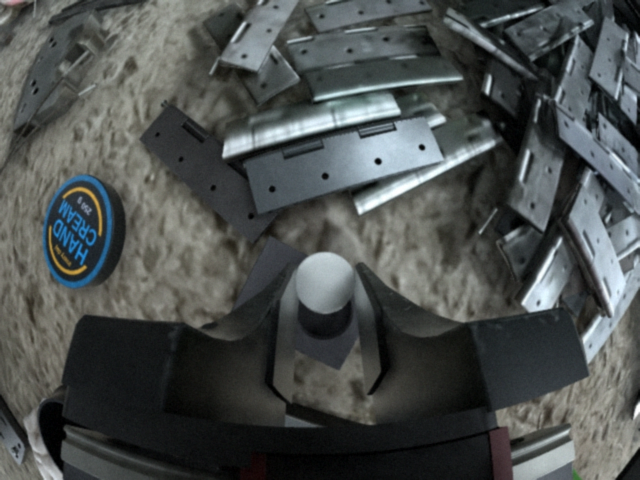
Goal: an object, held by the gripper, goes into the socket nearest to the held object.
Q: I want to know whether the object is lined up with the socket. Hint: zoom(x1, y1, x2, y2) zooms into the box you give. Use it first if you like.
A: zoom(240, 220, 420, 400)
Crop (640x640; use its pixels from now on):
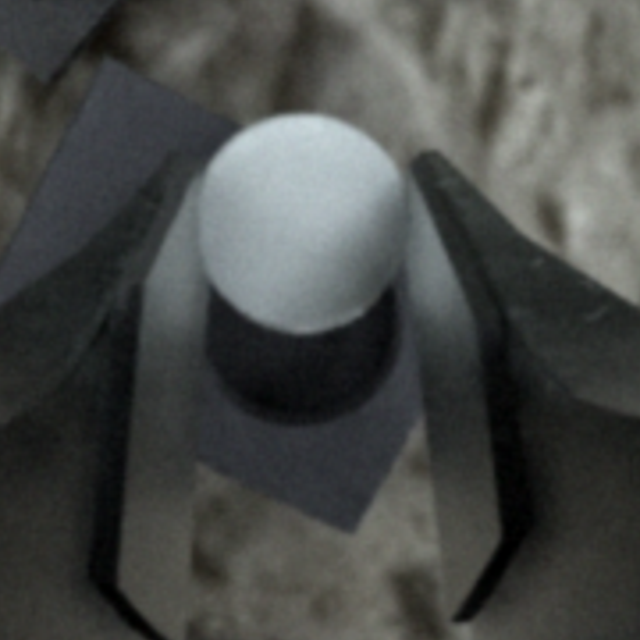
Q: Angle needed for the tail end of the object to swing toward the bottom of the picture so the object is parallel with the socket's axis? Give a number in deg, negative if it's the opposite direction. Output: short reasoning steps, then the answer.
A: Leading end at (302, 233)
10 mm back along its center line: (301, 223)
If it were straight, that would be at (304, 238)
The difference has a component of 14.5 px toward the top of the picture
At about 7.1 px/mm, that's 14.5 / 7.1 = 2.0 mm
Its tail end leans asin(2.0 / 10) = 12° that way, so its leading end points toward the bottom of the picture
Answer: 12
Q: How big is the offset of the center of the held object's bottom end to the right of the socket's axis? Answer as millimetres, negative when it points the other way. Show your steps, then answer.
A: Leading end at (302, 233), socket at (298, 325)
Gap along the axis ≈ 5.5 mm
Pushed straight in, it lands at (301, 231)
Its miss has a component of 2.2 px to the right
Scale that way ≈ 6.45 px/mm
Offset = 2.2 / 6.45 = 0.3 mm
Answer: 0.3
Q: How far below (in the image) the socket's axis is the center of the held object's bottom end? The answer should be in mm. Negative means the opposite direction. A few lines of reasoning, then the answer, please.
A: Leading end at (302, 233), socket at (298, 325)
Gap along the axis ≈ 5.5 mm
Pushed straight in, it lands at (301, 231)
Its miss has a component of 93.8 px toward the top of the picture
Scale that way ≈ 6.37 px/mm
Offset = 93.8 / 6.37 = 14.7 mm
Answer: -14.7
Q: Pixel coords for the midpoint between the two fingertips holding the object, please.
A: (300, 147)
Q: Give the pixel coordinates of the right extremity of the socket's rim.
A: (403, 324)
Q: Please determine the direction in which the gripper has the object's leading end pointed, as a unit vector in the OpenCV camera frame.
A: [0.03, 0.30, 0.95]
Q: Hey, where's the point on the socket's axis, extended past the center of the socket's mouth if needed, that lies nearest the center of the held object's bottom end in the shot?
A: (299, 330)
